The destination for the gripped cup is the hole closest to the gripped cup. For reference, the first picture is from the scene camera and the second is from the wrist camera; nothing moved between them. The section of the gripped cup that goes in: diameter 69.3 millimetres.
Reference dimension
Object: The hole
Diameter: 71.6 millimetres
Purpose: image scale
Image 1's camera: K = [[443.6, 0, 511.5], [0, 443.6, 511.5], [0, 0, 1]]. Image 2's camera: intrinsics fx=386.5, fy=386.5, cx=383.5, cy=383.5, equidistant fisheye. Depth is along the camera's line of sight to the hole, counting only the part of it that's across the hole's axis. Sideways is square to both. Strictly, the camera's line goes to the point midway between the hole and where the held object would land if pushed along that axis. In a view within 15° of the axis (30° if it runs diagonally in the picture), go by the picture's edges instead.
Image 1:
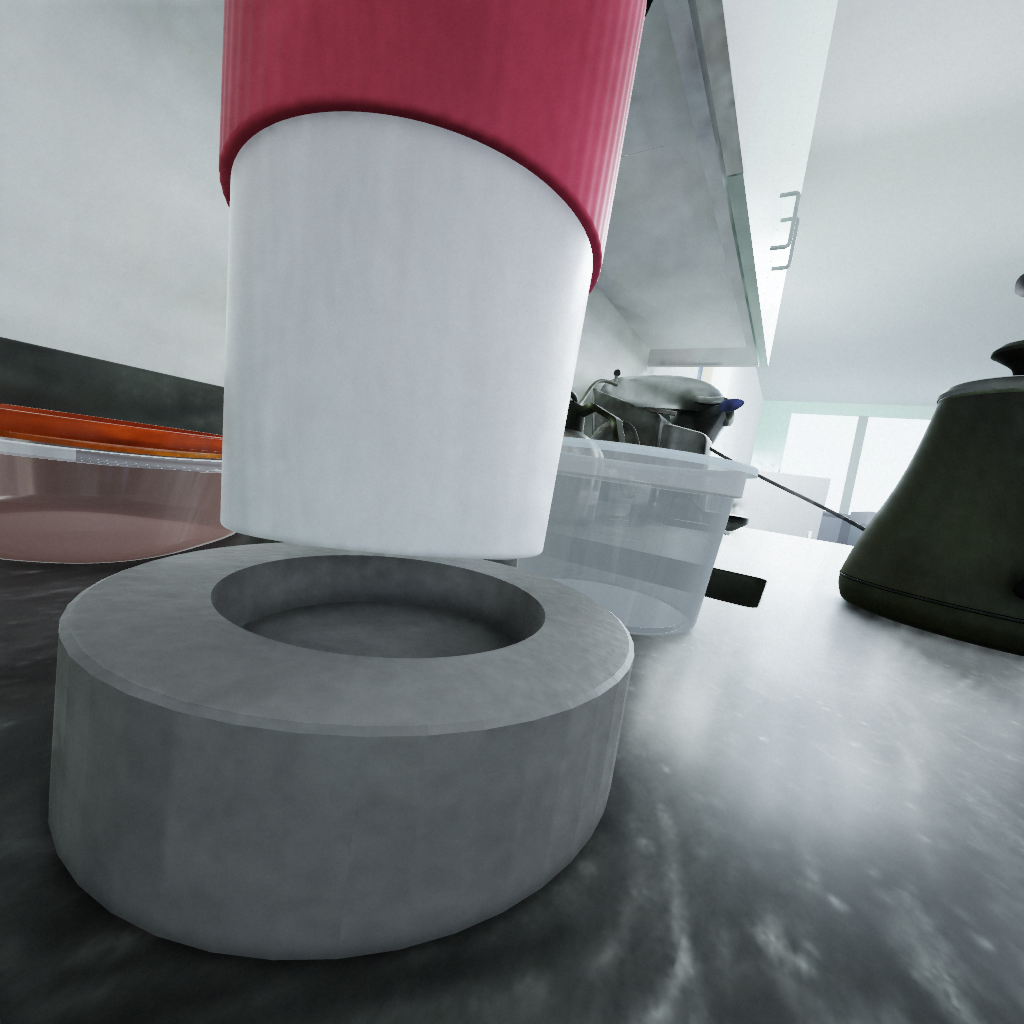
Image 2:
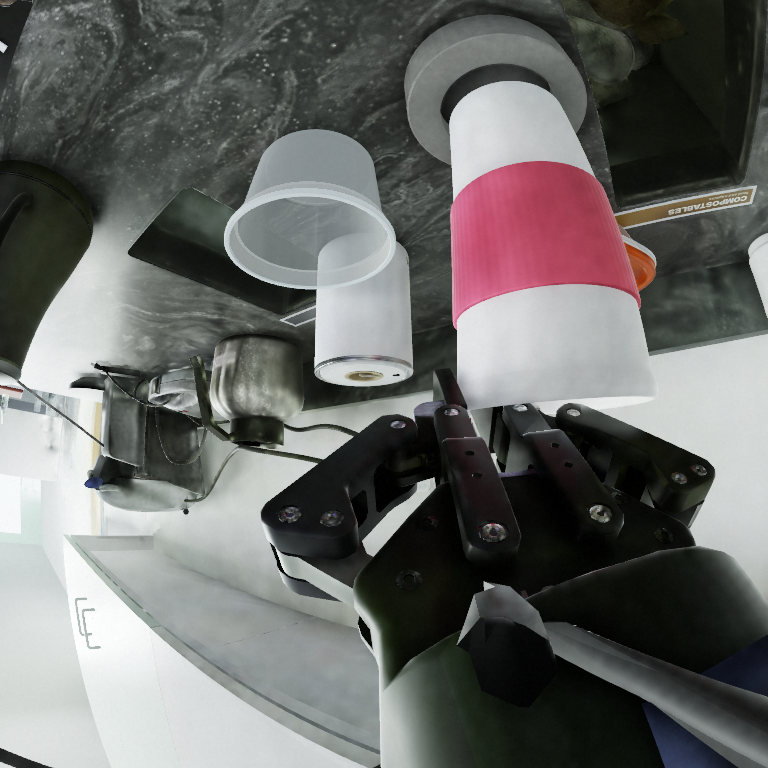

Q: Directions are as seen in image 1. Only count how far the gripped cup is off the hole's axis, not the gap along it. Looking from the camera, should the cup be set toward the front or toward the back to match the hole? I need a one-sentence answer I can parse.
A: It should be set toward the back.

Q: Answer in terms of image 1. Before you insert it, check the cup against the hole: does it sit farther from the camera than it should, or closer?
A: Closer

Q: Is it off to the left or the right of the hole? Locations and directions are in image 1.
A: left

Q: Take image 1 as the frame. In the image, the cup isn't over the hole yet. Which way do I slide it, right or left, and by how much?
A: Right, 1.3 mm

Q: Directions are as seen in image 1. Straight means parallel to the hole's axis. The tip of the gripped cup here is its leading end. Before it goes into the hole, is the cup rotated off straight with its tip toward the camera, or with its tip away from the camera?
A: It's rotated with its tip toward the camera.
